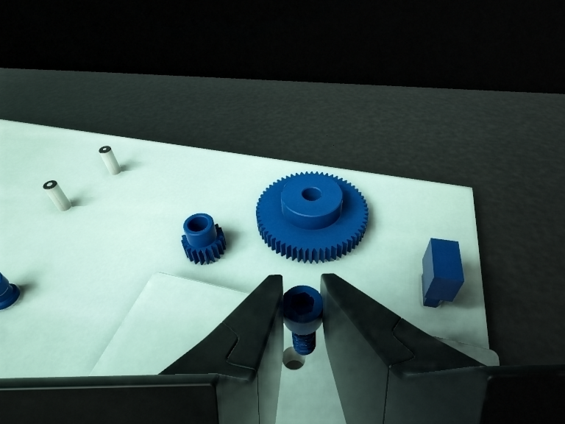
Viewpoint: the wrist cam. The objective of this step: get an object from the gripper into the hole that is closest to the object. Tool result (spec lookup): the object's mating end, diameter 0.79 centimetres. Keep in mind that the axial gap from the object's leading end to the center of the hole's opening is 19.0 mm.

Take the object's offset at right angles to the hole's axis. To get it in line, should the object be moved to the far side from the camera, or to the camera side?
To the far side from the camera, 2.9 mm.
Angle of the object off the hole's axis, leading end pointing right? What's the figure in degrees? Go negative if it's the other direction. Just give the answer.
1
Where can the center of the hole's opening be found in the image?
(293, 357)
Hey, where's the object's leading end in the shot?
(304, 343)
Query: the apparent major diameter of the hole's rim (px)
23 px
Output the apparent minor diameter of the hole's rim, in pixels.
23 px
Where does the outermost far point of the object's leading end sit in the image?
(303, 332)
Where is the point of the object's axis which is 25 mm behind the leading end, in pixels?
(302, 307)
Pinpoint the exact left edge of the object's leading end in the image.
(292, 344)
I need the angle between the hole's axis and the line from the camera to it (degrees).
22°
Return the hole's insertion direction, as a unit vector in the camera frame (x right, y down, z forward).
[0.04, 0.69, 0.72]
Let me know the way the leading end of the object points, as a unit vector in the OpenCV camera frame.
[0.07, 0.69, 0.72]
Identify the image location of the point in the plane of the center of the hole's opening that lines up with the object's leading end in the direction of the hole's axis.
(304, 365)
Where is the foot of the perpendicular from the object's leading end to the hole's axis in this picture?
(292, 335)
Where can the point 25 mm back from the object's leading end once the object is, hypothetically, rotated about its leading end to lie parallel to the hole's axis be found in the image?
(304, 307)
